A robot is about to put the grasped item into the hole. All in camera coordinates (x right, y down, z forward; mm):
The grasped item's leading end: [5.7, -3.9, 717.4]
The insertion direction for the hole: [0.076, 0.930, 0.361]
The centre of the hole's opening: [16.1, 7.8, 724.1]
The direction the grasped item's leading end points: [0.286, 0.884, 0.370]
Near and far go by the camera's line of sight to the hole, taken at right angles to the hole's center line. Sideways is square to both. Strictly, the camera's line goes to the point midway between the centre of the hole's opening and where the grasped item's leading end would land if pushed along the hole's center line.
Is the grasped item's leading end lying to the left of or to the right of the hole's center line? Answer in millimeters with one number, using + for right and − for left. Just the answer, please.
-9
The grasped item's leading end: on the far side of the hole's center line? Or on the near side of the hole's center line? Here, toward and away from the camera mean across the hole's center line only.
Near side
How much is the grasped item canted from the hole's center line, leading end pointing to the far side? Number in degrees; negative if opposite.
+1
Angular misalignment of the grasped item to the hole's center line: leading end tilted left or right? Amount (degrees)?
12° right
